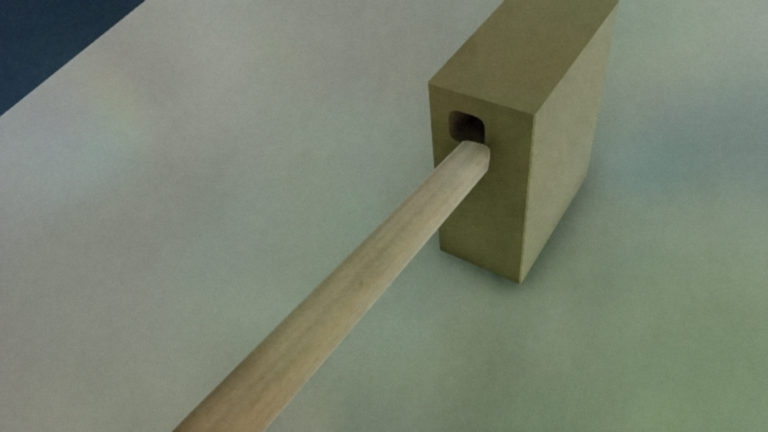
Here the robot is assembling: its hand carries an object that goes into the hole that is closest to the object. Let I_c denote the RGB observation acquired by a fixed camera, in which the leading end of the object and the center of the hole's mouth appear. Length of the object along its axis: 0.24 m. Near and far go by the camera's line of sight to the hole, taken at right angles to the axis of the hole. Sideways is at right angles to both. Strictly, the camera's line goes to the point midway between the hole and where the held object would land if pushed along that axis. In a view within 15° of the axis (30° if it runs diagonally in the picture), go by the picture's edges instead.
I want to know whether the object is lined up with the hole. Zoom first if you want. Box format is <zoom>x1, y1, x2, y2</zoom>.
<zoom>400, 100, 570, 270</zoom>
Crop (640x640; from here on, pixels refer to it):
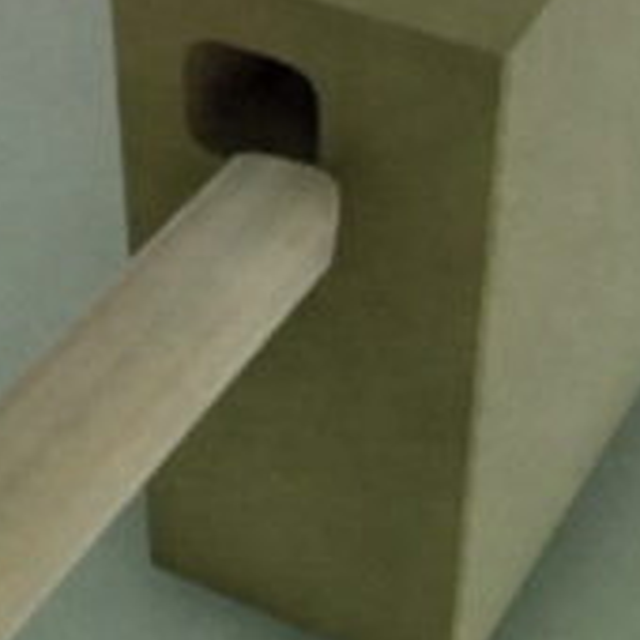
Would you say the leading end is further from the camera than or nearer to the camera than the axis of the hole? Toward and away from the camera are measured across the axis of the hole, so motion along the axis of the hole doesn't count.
further
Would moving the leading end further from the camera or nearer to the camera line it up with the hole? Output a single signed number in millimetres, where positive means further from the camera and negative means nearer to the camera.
-1
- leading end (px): (282,211)
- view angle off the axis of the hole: 48°
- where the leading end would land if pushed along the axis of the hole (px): (309,176)
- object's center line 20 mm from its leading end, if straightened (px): (117,423)
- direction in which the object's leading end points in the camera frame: [0.48, -0.47, 0.74]
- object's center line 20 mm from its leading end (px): (149,355)
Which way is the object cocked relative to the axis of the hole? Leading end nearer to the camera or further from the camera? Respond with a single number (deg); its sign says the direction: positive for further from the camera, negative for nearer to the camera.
17
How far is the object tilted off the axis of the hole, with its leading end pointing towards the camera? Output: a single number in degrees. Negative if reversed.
-17
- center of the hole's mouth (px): (250,111)
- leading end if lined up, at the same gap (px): (222,145)
